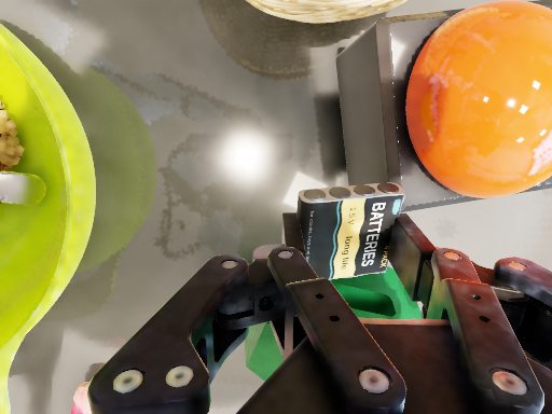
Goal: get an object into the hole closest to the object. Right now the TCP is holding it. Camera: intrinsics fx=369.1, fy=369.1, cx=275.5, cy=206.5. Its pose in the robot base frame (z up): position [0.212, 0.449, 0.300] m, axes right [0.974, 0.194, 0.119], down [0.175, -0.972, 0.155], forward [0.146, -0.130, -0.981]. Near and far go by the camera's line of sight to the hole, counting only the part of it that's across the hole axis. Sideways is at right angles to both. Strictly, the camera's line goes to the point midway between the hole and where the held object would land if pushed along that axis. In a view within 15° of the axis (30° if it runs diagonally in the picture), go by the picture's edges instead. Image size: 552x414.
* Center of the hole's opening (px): (348, 296)
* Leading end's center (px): (340, 271)
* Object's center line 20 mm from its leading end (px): (345, 236)
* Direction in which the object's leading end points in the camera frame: [-0.03, 0.86, 0.51]
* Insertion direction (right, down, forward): [-0.28, 0.77, 0.57]
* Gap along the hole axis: 7.3 mm
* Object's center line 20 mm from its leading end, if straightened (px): (357, 240)
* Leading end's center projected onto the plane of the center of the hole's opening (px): (334, 281)
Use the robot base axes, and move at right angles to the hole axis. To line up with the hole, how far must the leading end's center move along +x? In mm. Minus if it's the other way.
5.6
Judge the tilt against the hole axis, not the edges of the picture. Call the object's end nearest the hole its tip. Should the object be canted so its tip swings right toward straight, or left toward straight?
Left
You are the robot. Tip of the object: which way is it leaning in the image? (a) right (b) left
a
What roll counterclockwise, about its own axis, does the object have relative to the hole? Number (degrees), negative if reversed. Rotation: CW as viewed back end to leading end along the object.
13
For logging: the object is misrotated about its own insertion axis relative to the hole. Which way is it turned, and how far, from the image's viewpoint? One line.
counterclockwise 13 degrees
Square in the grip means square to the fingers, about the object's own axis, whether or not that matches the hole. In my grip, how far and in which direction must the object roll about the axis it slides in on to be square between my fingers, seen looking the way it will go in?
13° clockwise
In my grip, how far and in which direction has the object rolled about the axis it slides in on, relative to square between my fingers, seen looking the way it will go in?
13° counterclockwise
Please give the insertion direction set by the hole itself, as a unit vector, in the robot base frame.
[-0.06, -0.88, -0.47]
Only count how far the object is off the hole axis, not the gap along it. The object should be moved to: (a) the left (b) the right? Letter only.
b
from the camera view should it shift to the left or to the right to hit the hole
to the right
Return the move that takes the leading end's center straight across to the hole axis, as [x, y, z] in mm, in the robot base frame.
[5.6, -4.0, 6.7]
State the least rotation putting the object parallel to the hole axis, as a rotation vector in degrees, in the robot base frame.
[6, 7, -13]
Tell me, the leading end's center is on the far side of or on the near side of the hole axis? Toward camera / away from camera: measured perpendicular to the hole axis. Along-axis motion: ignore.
Far side
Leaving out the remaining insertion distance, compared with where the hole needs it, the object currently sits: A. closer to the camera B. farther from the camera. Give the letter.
B
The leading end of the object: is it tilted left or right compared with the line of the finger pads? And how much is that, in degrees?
0°
